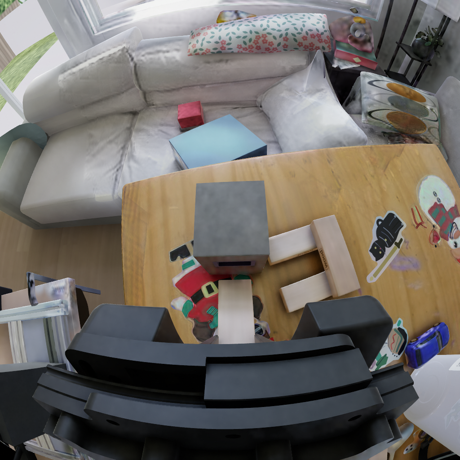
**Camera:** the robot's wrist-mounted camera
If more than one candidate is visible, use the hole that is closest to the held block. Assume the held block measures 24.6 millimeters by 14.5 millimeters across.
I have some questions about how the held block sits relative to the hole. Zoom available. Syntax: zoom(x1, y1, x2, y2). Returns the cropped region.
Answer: zoom(180, 240, 310, 370)
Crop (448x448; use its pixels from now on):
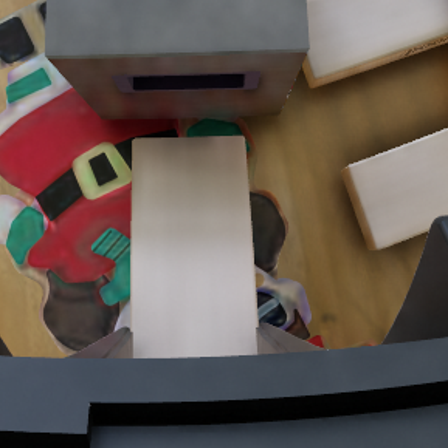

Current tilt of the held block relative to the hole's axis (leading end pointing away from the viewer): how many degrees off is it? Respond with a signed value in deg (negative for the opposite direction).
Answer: 23

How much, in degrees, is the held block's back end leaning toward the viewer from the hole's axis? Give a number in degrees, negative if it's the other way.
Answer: 23

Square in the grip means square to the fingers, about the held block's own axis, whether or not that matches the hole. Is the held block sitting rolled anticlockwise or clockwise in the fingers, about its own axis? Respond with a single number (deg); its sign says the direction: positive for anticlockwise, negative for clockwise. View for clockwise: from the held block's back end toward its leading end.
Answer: -1

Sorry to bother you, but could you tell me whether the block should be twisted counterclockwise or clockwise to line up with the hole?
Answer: Counterclockwise

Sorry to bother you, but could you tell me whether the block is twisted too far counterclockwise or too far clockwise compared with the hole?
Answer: Clockwise

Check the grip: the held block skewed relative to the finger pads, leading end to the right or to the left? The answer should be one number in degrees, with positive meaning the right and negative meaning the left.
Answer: 0

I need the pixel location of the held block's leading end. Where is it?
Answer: (188, 151)

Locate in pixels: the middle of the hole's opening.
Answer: (187, 82)

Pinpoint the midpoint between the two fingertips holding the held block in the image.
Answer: (189, 342)

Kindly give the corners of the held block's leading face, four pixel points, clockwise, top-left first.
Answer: (132, 136), (245, 133), (241, 165), (135, 168)

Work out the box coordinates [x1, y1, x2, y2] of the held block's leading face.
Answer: [132, 133, 245, 168]

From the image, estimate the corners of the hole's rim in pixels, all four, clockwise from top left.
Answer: (126, 76), (245, 73), (243, 87), (133, 90)

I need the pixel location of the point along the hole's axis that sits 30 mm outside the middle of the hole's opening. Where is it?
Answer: (189, 215)

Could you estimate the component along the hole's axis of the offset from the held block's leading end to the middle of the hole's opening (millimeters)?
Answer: 15.6 mm

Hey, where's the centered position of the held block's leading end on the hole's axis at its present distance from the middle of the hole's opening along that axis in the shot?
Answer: (188, 150)

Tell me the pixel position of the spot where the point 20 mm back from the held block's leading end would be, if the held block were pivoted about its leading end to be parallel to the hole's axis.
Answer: (190, 240)

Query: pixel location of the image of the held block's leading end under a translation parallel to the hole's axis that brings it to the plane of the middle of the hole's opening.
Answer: (187, 84)
